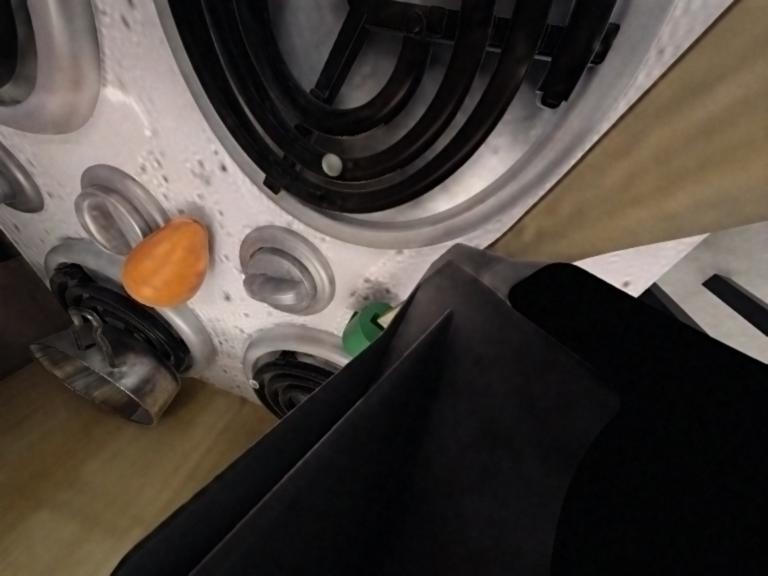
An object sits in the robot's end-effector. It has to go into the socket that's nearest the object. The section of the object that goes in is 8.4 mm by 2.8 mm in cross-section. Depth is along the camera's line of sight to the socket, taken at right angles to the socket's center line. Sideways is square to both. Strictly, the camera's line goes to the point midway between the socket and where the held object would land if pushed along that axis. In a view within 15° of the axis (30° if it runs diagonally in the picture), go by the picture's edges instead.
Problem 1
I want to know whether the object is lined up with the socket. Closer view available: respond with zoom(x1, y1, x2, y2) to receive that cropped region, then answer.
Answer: zoom(330, 260, 430, 360)
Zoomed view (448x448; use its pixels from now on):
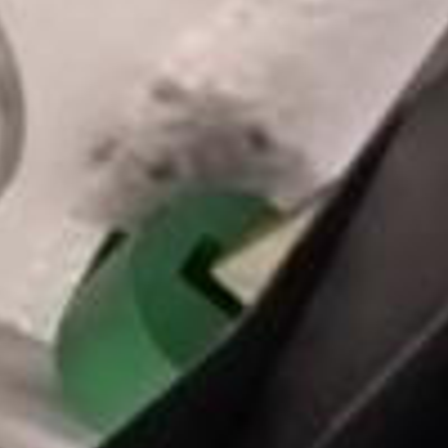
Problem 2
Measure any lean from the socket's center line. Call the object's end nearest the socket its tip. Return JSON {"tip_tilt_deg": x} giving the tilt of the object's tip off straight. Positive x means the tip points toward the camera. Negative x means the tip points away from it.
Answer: {"tip_tilt_deg": -7.8}
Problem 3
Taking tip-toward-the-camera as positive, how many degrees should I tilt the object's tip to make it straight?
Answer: 7.8 degrees
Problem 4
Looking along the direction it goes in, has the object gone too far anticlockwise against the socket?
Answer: No
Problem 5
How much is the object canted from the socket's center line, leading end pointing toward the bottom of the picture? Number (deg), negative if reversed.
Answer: -3.4
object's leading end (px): [244, 286]
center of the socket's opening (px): [235, 288]
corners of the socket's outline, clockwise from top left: [205, 232], [293, 302], [267, 346], [176, 274]
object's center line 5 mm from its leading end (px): [264, 276]
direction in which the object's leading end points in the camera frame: [-0.37, 0.32, 0.87]
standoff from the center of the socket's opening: 0.0014 m
